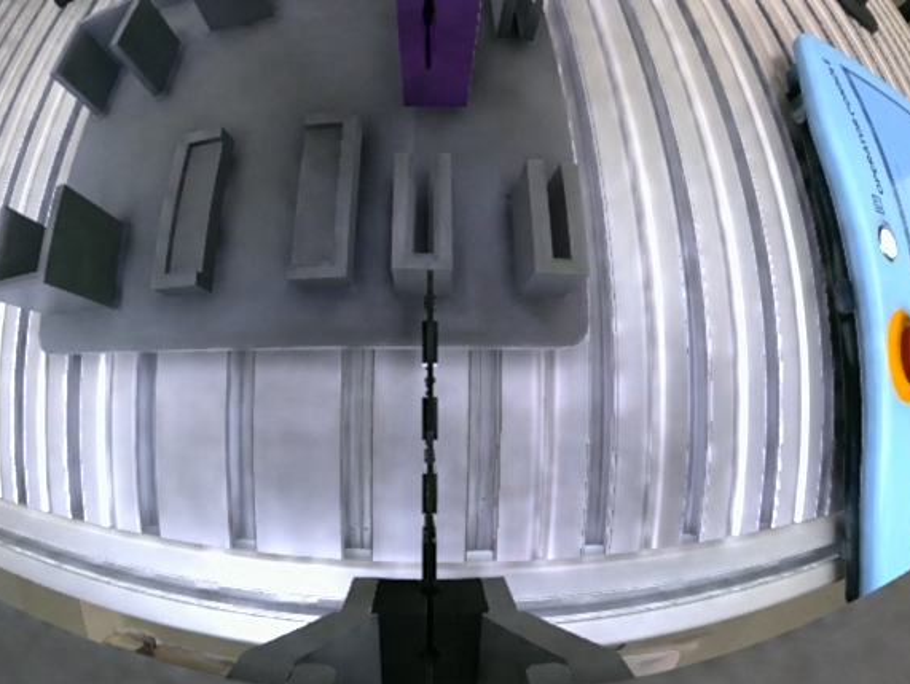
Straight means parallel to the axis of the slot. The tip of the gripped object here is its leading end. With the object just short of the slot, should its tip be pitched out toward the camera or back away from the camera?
Back away from the camera
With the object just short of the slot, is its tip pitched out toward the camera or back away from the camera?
Out toward the camera
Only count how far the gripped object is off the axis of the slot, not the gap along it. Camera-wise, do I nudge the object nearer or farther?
farther
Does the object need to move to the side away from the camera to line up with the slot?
Yes
